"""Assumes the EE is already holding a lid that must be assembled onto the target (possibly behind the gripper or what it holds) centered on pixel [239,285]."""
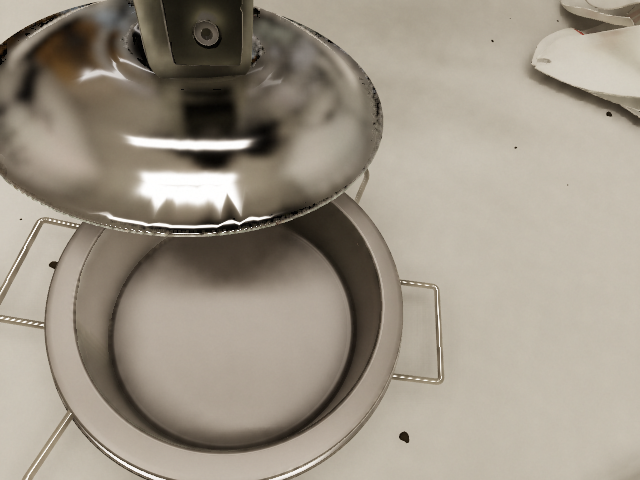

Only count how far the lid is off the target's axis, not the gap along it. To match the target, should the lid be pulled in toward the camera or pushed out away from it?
Pulled in
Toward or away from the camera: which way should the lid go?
Toward the camera
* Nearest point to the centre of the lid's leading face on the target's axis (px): (241, 223)
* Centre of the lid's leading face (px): (198, 86)
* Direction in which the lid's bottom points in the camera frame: [-0.17, 0.60, 0.78]
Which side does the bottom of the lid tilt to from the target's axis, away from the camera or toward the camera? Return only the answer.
Toward
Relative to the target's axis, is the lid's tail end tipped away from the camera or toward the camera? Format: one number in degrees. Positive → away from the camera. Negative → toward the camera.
7.9
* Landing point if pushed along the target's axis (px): (206, 171)
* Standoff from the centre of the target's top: 34.3 mm
